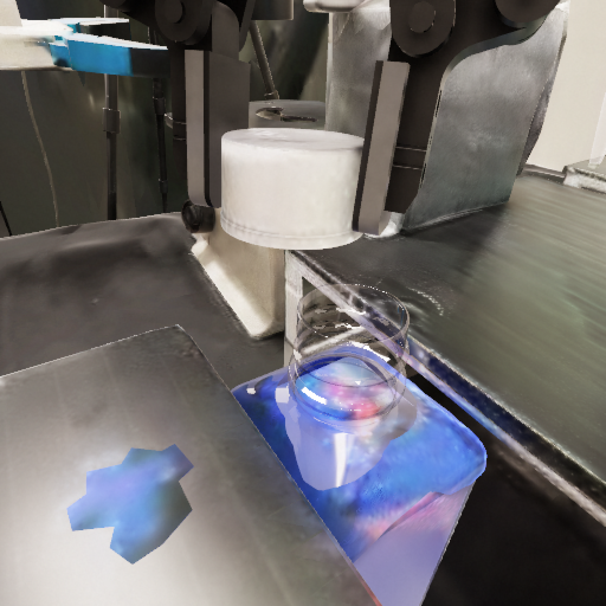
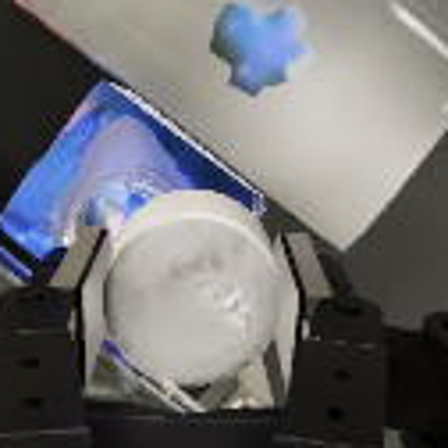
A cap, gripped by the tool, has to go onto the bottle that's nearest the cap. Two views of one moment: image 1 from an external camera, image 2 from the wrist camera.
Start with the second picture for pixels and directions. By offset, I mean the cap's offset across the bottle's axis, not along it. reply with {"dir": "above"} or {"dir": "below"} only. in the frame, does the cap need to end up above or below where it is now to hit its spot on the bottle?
{"dir": "above"}

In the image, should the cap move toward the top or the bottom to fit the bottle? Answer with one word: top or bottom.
top

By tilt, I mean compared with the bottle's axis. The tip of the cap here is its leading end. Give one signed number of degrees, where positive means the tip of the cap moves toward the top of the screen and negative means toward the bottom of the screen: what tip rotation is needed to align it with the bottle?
-5

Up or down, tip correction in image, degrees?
Down 5°

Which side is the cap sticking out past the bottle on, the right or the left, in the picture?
right

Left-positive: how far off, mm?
-20 mm
